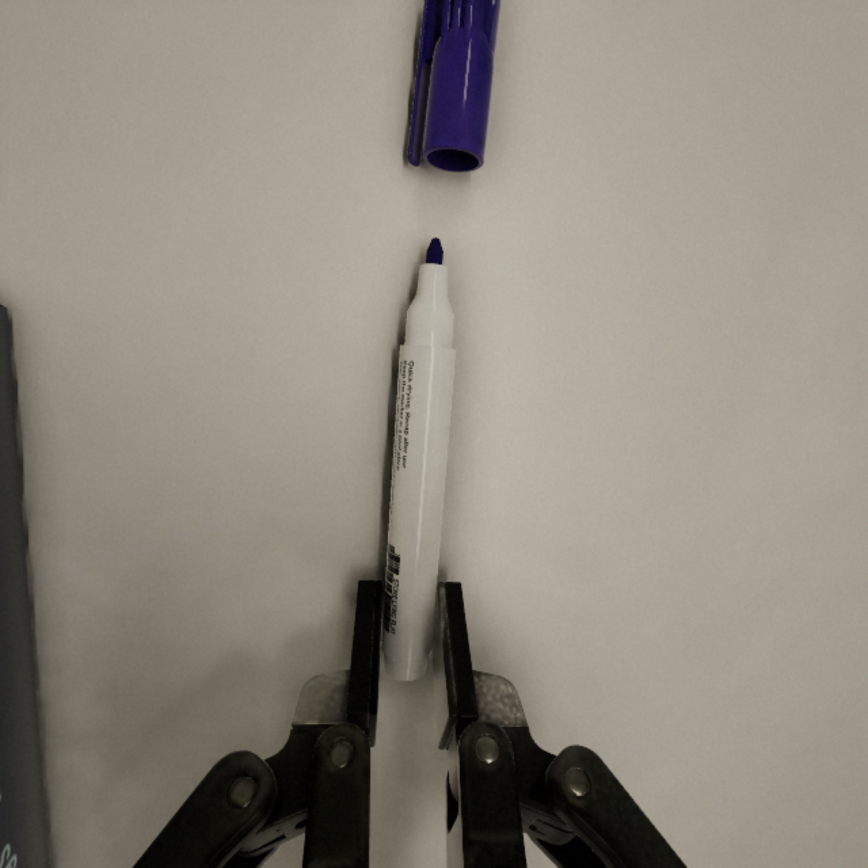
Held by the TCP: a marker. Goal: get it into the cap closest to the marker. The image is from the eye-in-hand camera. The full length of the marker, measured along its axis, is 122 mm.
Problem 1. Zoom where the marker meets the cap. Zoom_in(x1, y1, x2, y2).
zoom_in(300, 90, 580, 370)
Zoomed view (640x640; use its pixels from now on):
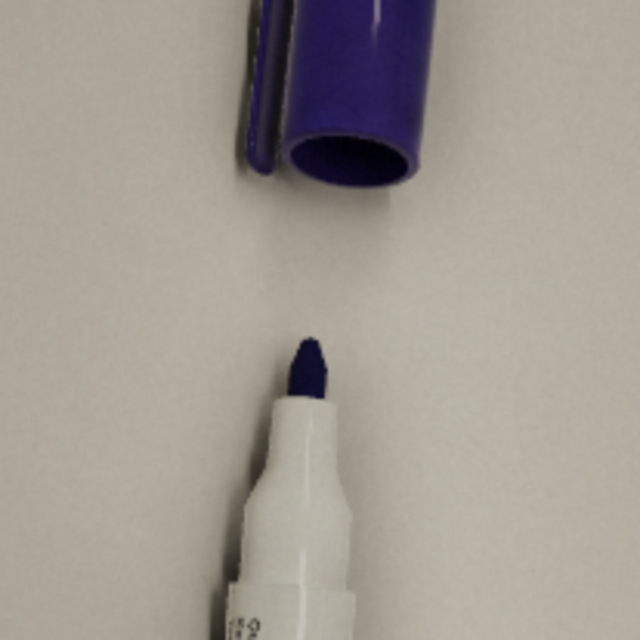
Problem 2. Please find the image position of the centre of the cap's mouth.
[349, 162]
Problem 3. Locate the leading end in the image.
[310, 336]
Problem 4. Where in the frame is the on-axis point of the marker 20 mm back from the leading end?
[297, 515]
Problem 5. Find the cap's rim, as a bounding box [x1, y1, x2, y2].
[290, 135, 408, 186]
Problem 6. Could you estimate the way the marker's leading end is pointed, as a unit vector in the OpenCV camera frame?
[0.07, -0.99, -0.13]
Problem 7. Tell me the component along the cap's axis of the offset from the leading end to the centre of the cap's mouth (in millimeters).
18.7
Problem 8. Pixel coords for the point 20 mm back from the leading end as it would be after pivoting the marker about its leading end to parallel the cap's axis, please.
[292, 515]
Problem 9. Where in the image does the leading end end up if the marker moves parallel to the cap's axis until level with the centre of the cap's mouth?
[328, 160]
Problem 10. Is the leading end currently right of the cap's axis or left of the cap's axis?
left
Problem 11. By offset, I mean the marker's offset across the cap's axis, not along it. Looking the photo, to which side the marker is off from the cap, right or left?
Left
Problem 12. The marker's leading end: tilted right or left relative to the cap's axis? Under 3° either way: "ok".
ok
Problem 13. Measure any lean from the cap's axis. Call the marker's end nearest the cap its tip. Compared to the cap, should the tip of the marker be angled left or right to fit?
Right.
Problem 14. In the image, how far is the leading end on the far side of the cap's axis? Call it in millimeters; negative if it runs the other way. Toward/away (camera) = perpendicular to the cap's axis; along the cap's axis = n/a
+0.3
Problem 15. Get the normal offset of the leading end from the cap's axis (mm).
2.3
